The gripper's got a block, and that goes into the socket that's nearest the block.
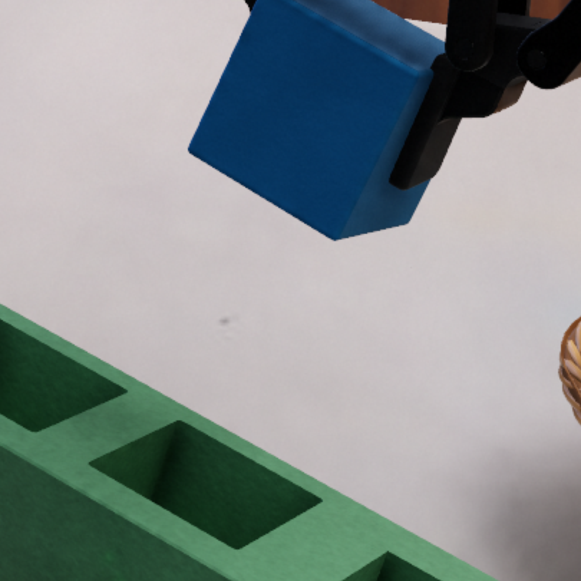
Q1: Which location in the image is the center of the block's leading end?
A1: (298, 189)

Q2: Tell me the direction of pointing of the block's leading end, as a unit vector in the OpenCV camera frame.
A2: [-0.39, 0.86, 0.33]

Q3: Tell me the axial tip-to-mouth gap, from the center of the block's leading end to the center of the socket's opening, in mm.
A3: 84.1

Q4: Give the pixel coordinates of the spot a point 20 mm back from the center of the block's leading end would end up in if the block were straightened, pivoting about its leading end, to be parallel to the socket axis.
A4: (322, 122)

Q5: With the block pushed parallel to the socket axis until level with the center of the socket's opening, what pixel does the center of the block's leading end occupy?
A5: (204, 457)

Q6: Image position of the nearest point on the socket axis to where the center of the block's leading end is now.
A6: (303, 210)

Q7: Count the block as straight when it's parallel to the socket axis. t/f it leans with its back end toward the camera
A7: false

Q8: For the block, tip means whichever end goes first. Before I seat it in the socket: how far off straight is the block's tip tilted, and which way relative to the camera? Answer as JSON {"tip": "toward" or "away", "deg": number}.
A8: {"tip": "toward", "deg": 4}

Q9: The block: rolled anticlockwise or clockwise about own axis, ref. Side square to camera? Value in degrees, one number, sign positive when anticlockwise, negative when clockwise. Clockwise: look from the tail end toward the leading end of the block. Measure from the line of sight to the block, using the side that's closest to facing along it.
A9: -20

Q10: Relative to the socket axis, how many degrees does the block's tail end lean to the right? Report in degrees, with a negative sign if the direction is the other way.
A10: +6

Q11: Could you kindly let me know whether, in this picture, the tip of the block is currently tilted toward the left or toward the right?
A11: The tip is tilted toward the left.

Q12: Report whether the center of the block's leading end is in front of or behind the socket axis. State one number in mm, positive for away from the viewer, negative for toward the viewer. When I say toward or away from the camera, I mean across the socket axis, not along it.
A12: +14.1

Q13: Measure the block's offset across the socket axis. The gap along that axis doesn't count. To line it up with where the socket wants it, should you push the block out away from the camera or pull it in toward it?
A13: Pull in
